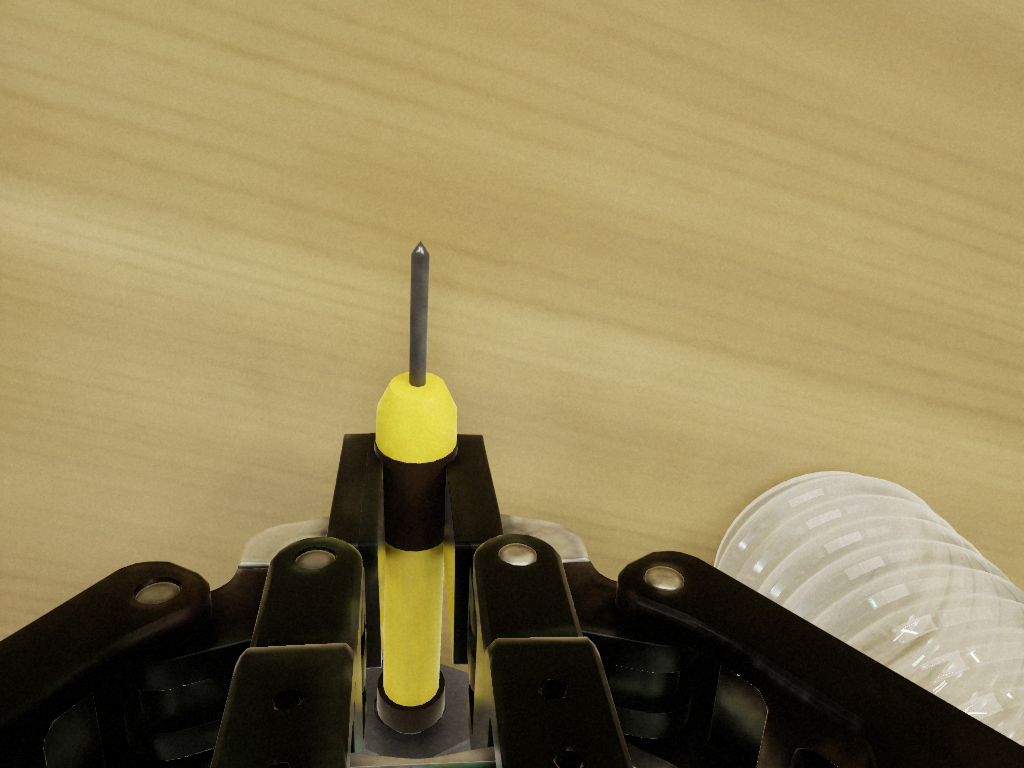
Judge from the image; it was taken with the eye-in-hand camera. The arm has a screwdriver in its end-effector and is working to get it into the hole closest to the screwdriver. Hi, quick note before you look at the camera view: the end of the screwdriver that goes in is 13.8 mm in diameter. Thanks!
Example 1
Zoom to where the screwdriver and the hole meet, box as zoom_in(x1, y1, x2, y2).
zoom_in(220, 428, 560, 768)
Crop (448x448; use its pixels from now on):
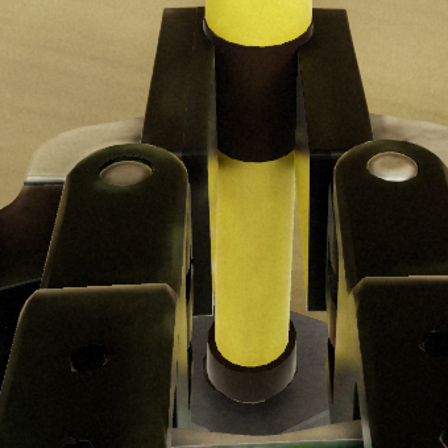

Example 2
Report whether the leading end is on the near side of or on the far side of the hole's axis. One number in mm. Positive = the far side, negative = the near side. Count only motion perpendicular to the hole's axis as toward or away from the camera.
-5

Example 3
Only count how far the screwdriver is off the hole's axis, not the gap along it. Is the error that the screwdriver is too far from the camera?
No

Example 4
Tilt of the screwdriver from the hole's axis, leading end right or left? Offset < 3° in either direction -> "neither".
neither

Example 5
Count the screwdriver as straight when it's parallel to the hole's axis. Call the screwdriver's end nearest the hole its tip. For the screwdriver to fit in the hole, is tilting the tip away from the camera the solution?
No

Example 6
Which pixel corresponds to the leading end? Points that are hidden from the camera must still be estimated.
[251, 376]

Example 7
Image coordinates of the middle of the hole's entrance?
[250, 365]

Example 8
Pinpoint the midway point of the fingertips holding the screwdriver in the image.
[255, 73]

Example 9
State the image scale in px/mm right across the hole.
6.2

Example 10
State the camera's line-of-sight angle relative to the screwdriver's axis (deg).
39°

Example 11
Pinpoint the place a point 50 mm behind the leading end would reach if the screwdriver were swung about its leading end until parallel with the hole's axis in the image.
[261, 96]

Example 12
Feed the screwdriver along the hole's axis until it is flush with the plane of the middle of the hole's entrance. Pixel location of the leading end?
[251, 387]
